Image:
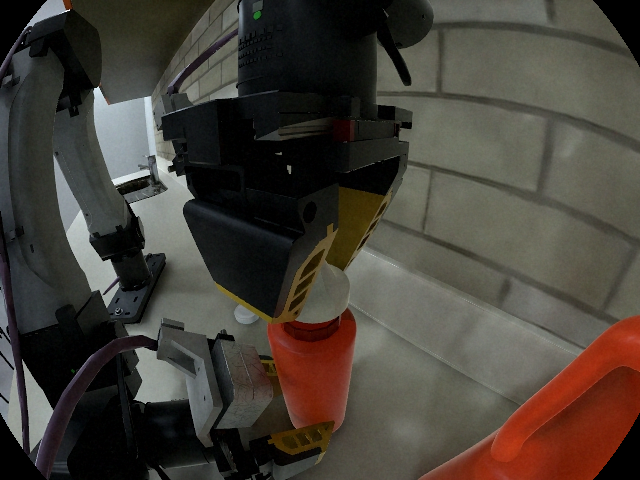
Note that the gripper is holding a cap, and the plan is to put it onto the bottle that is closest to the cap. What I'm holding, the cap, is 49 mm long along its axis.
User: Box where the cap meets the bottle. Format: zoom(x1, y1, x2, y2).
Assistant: zoom(250, 250, 360, 360)
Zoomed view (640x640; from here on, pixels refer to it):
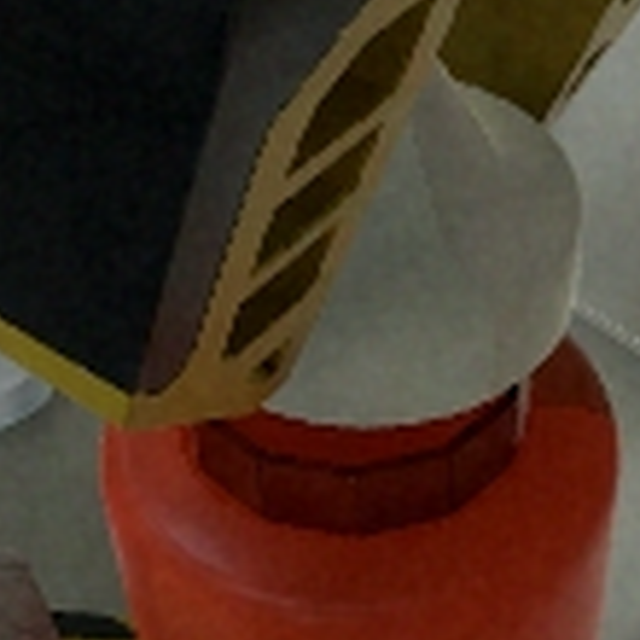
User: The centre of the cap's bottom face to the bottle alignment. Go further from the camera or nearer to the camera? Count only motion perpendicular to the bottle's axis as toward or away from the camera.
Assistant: Nearer
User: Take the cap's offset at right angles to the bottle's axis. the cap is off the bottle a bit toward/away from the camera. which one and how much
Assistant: away, 5.0 mm
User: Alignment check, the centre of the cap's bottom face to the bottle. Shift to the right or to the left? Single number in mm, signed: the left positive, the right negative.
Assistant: +2.0
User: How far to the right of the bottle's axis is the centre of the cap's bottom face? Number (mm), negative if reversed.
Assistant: +2.0
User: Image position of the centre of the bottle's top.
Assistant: (353, 343)
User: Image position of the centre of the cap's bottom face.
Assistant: (371, 283)
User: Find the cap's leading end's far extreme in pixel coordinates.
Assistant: (365, 159)
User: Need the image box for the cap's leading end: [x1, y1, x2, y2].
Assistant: [167, 159, 576, 434]
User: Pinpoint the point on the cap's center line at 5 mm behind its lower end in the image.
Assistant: (369, 245)
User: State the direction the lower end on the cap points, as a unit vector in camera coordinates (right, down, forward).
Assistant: [0.02, 0.87, 0.48]
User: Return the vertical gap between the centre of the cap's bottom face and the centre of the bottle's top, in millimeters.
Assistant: 3.3 mm
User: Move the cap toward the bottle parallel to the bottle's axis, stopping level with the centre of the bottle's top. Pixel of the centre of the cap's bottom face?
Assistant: (372, 308)
